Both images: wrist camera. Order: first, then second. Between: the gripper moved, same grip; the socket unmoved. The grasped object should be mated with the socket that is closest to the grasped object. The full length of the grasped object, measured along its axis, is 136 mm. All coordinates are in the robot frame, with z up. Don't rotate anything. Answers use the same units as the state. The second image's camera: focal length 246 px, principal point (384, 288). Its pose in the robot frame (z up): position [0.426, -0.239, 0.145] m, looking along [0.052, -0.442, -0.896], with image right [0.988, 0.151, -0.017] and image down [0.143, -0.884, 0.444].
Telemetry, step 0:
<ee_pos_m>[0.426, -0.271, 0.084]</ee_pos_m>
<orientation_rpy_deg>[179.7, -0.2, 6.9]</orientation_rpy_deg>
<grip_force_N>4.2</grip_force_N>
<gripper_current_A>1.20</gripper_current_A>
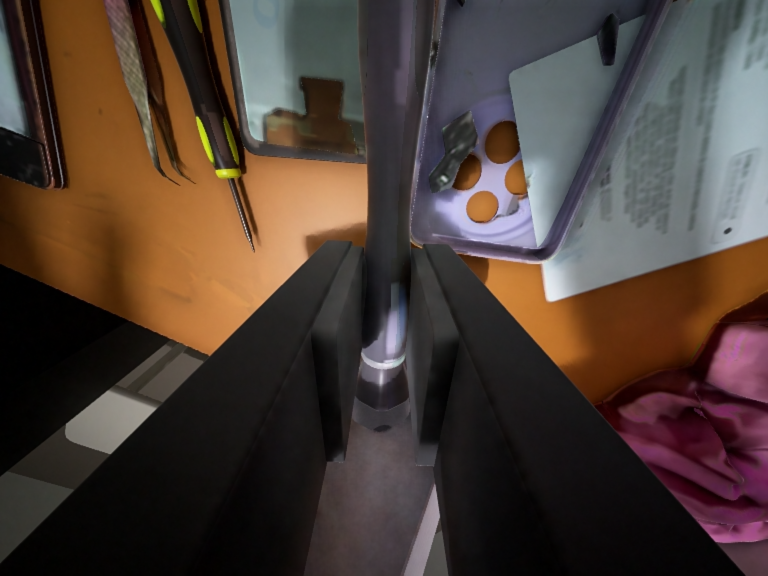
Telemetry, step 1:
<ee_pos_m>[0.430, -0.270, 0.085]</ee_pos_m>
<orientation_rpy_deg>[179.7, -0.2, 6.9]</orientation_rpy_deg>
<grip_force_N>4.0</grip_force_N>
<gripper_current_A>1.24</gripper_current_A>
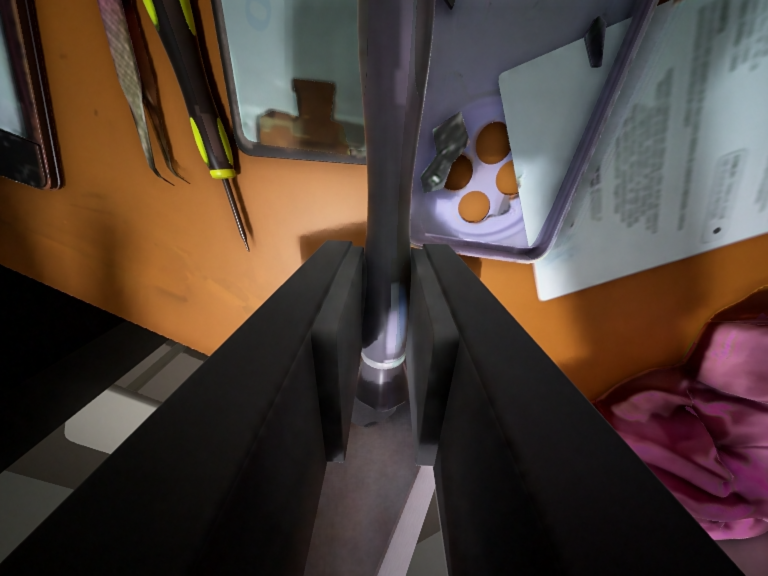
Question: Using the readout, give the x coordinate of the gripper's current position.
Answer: 0.430
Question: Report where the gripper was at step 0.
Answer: [0.426, -0.271, 0.084]
